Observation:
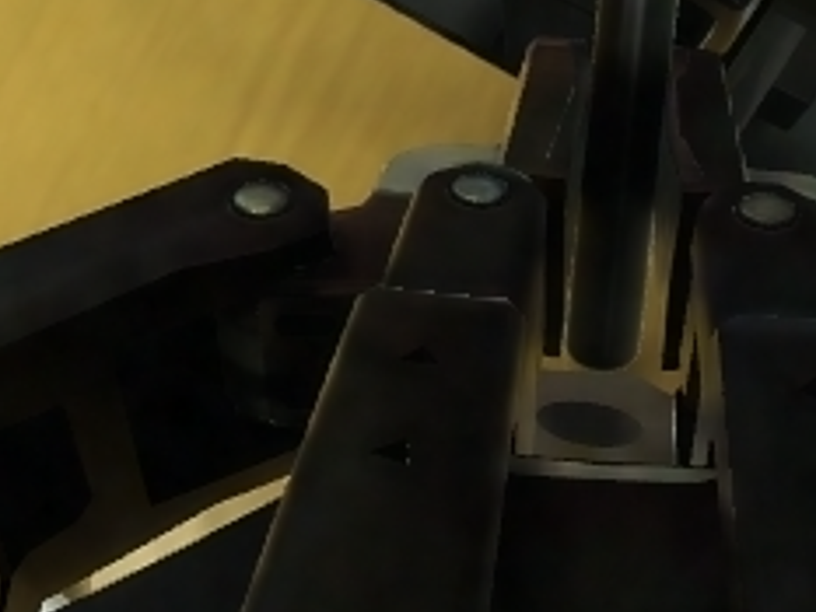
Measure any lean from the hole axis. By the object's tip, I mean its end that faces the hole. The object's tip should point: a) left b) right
a
